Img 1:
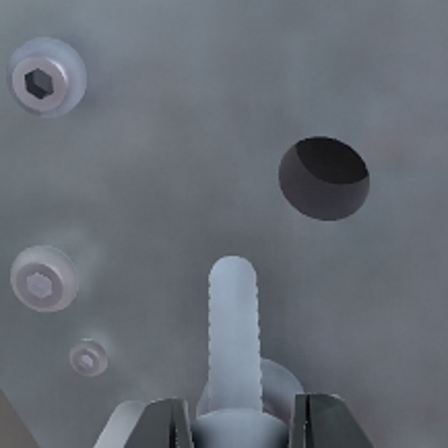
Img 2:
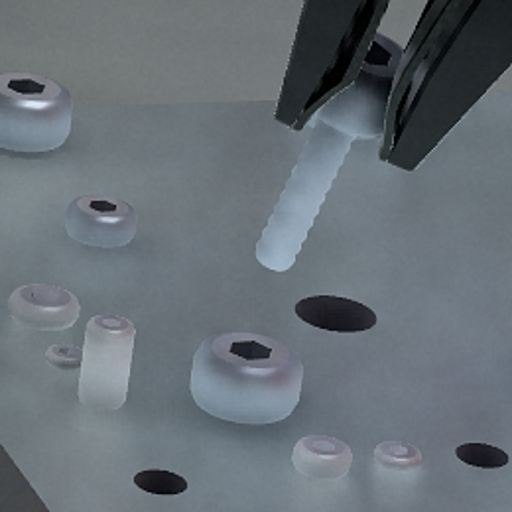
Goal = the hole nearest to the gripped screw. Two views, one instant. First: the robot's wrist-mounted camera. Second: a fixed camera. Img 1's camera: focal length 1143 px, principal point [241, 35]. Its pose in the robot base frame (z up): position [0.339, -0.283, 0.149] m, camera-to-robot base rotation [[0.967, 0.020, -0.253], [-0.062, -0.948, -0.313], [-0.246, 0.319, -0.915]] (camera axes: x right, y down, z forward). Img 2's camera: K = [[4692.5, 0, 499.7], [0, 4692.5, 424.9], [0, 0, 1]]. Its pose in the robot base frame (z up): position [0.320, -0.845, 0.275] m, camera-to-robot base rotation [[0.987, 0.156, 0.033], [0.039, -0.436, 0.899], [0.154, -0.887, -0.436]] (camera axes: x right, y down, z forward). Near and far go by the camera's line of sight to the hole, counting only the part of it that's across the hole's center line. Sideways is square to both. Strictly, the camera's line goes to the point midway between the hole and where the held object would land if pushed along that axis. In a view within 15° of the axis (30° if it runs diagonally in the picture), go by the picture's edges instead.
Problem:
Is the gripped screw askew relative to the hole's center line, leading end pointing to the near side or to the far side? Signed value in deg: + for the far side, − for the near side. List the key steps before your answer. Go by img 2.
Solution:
If it were straight, the gripped screw would be seen about 66° from end-on
It's seen about 56° from end-on
Its rear end leans 66 - 56 = 10° to the near side, so its leading end points to the far side
Final answer: +10
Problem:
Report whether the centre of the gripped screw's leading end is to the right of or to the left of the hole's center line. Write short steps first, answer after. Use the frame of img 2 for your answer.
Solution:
Leading end at [272, 258], hole at [335, 313]
Gap along the axis ≈ 8.9 mm
Pushed straight in, it lands at [262, 327]
Its miss has a component of 70.3 px left
Scale that way ≈ 8.44 px/mm
Offset = 70.3 / 8.44 = 8.3 mm
Final answer: Left
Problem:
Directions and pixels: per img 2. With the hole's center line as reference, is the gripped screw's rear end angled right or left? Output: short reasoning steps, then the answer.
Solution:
Leading end at [272, 258]
30 mm back along its center line: [367, 62]
If it were straight, that would be at [307, 22]
The difference has a component of 65.6 px right
At about 8.79 px/mm, that's 65.6 / 8.79 = 7.5 mm
Its rear end leans asin(7.5 / 30) = 14° that way, so its leading end points left
Final answer: Right
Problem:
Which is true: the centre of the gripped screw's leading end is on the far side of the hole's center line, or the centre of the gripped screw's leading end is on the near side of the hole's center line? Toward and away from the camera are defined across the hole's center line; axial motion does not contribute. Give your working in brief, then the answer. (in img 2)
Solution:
Img 2: leading end at [272, 258], hole at [335, 313]
Img 1: leading end at [232, 272], hole at [323, 179]
Let g be the gap along the axis, d the offset away from img 2's camera, and s the offset to the right in img 2
s ≈ -8.3 mm
In img 2 it looks 5.3 mm out along the axis: 0.91 g + 0.42 d = 5.3
In img 1 it looks 12.5 mm out along the axis: 0.47 g - 0.81 d - 0.35 s = 12.5
Solving: g = 8.9 mm, d = -6.7 mm
Final answer: Near side
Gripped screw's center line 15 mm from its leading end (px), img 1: [234, 380]
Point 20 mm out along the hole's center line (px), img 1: [284, 274]
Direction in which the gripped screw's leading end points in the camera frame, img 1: [-0.02, -0.48, 0.88]
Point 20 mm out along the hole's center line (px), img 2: [359, 161]
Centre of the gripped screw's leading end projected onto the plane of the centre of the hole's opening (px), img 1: [253, 231]
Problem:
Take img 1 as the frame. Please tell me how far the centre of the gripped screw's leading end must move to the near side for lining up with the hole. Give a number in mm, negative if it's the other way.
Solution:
+9.7
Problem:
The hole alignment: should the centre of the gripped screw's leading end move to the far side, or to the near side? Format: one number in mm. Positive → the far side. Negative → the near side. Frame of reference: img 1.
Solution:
-9.7
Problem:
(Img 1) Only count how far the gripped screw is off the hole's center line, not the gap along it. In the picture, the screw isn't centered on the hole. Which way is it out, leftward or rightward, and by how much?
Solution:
Leftward, 4.6 mm
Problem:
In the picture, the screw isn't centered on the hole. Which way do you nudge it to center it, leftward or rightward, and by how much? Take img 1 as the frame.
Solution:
Rightward, 4.6 mm
